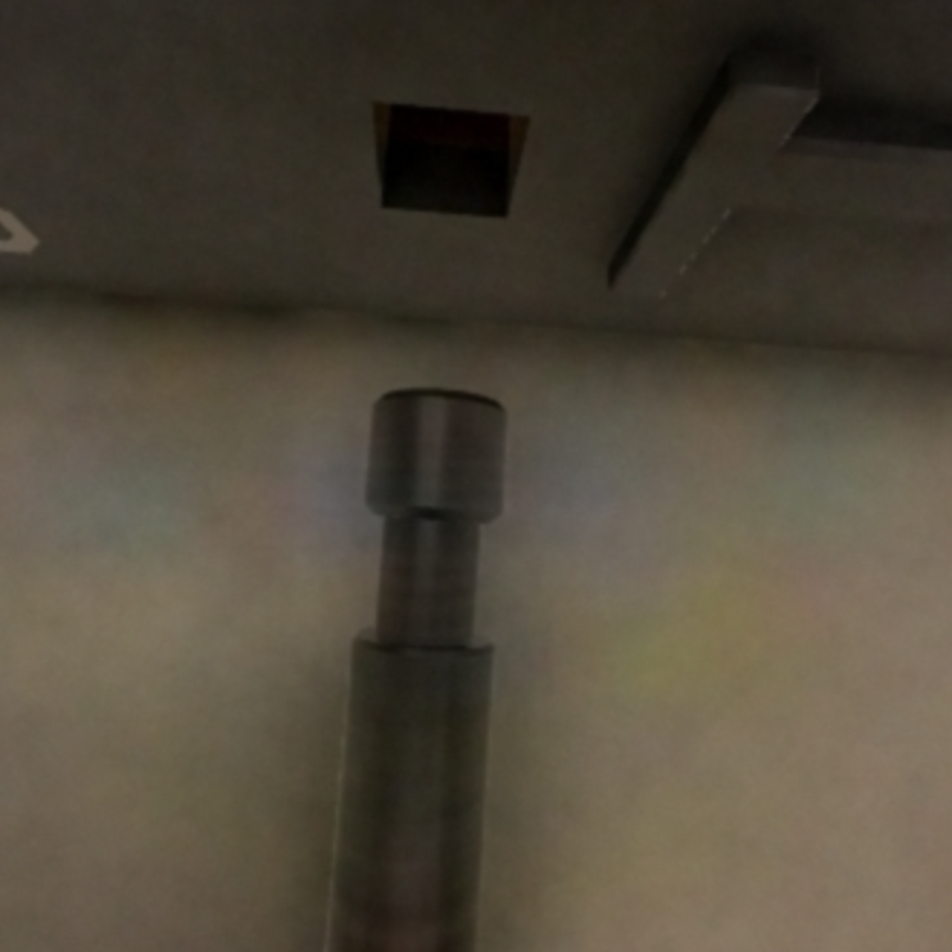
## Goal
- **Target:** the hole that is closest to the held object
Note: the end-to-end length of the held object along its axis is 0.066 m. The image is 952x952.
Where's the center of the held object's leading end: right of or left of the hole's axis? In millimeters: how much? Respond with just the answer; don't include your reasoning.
right, 1 mm
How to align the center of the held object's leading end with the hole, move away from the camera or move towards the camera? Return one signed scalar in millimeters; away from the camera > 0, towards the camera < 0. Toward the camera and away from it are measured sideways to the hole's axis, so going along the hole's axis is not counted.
2
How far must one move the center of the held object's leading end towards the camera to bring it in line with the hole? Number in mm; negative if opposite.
-2
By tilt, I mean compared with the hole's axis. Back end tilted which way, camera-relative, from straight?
Away from the camera.
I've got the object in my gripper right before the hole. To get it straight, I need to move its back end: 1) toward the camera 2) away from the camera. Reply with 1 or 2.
1
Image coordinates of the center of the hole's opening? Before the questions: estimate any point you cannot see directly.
(447, 166)
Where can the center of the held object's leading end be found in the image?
(441, 402)
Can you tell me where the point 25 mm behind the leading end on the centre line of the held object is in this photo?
(408, 860)
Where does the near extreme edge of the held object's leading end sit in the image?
(442, 386)
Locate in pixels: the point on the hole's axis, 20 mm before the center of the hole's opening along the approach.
(427, 456)
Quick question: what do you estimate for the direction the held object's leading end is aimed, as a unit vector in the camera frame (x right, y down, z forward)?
[0.07, -0.99, 0.10]
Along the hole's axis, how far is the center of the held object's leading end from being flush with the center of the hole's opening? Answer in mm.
17 mm
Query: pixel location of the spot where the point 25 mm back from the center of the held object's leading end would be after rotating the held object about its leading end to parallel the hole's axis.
(409, 893)
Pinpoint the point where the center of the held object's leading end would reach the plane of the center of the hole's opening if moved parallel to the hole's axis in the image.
(457, 150)
